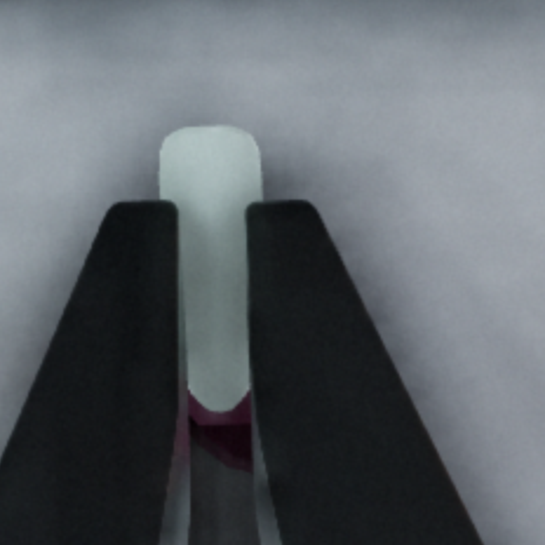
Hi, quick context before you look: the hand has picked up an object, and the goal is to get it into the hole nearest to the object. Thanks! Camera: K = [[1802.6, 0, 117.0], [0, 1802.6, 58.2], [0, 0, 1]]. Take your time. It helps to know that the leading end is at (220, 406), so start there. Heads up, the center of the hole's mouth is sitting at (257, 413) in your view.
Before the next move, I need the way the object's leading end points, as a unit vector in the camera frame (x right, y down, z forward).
[0.06, 0.82, 0.57]
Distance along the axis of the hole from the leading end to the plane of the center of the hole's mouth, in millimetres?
1 mm
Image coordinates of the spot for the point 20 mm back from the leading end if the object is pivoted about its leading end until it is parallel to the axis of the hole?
(213, 278)
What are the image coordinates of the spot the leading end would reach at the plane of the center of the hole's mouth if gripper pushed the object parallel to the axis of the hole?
(220, 412)
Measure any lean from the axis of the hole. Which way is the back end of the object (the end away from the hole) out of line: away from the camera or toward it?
Away from the camera
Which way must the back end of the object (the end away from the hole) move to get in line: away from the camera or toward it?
Toward it
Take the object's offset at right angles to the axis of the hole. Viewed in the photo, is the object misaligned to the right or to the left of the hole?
Left
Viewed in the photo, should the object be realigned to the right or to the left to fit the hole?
Right
